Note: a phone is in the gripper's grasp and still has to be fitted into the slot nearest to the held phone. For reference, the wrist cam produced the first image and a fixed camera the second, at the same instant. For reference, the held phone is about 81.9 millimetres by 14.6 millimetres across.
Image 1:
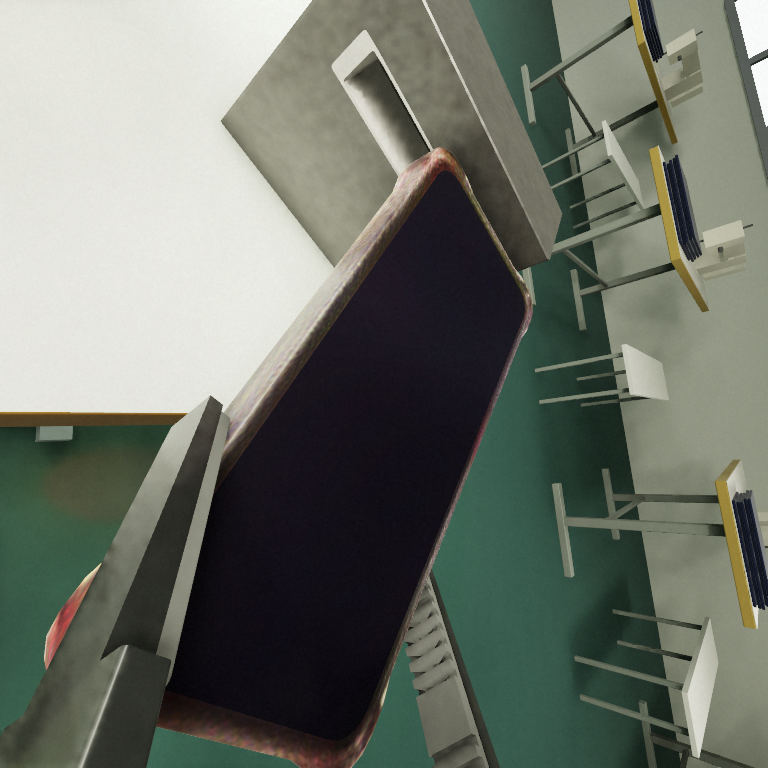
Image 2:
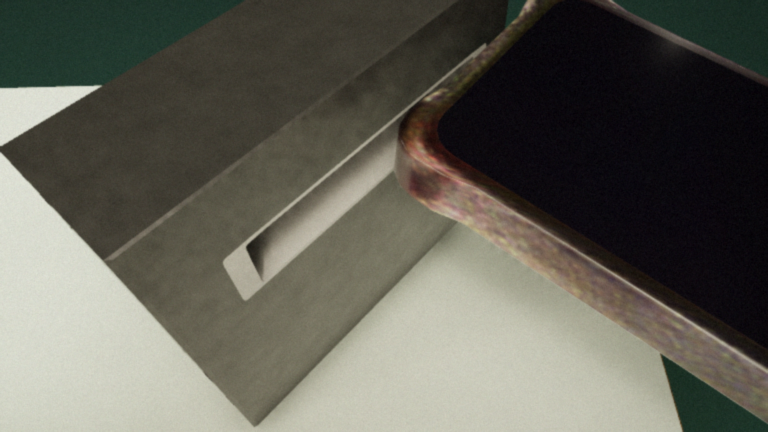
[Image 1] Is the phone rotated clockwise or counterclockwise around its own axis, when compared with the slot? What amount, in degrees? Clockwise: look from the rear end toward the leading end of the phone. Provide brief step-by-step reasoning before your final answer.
Across its leading end, its midline runs from [437, 157] to [518, 298]
Matched to the slot, that would run from [435, 158] to [520, 298]
So it's rolled about 1° clockwise
Answer: 1° clockwise
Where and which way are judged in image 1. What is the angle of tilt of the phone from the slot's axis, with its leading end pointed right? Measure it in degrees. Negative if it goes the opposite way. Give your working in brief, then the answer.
Leading end at [482, 235]
50 mm back along its center line: [437, 319]
If it were straight, that would be at [447, 307]
The difference has a component of 8.5 px left
At about 2.81 px/mm, that's 8.5 / 2.81 = 3.0 mm
Its rear end leans asin(3.0 / 50) = 3° that way, so its leading end points right
Answer: +3
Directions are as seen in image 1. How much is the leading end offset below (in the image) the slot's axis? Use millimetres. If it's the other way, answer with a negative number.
+18.7
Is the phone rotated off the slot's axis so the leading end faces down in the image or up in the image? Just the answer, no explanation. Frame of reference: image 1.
Up
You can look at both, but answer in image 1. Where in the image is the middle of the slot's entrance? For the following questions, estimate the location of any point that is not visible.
[419, 171]
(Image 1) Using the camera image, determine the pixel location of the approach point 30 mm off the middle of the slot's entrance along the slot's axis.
[392, 204]
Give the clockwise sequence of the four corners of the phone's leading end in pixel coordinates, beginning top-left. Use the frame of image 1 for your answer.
[423, 165], [453, 148], [533, 295], [504, 301]
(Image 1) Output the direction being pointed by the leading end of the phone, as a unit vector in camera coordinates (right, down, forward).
[0.43, -0.77, 0.47]
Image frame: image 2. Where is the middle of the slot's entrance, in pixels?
[375, 160]
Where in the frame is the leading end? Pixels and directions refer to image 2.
[472, 64]
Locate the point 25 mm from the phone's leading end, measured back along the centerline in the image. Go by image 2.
[555, 110]
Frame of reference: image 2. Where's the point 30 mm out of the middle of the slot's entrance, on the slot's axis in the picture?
[467, 219]
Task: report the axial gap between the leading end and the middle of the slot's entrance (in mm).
5.3
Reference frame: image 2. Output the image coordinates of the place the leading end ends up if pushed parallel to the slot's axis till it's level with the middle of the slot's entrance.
[456, 57]
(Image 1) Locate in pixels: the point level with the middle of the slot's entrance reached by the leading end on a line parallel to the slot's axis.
[485, 229]
